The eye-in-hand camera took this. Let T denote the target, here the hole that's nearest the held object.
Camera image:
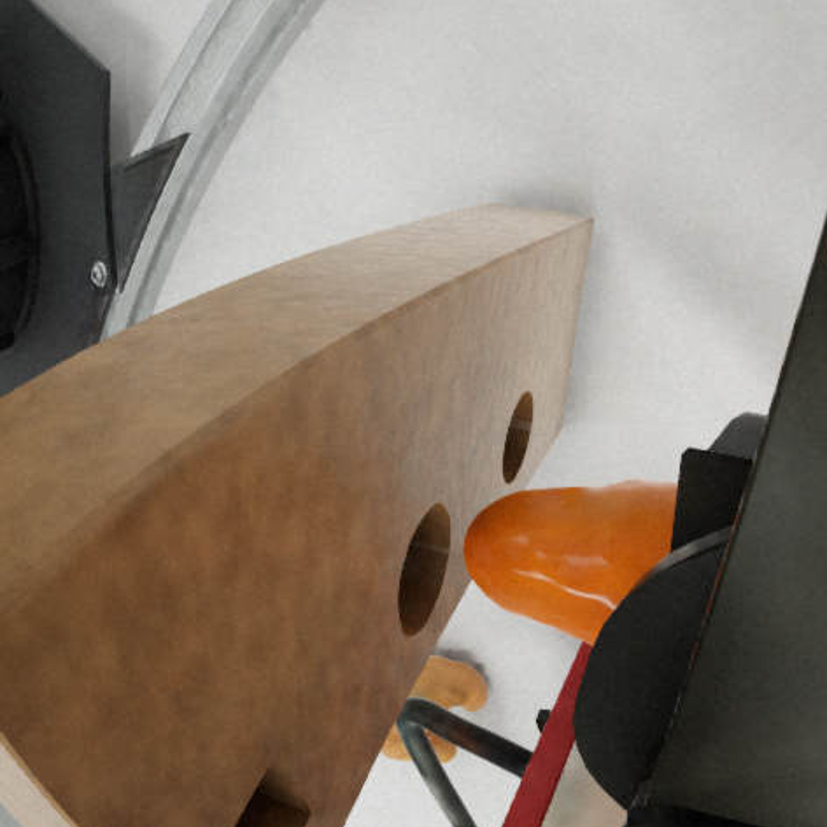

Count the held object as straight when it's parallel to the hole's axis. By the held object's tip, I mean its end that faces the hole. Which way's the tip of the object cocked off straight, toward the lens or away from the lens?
Toward
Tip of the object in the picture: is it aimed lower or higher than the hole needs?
lower
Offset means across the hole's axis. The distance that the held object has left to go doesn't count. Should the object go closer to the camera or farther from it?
Farther
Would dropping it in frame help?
Yes
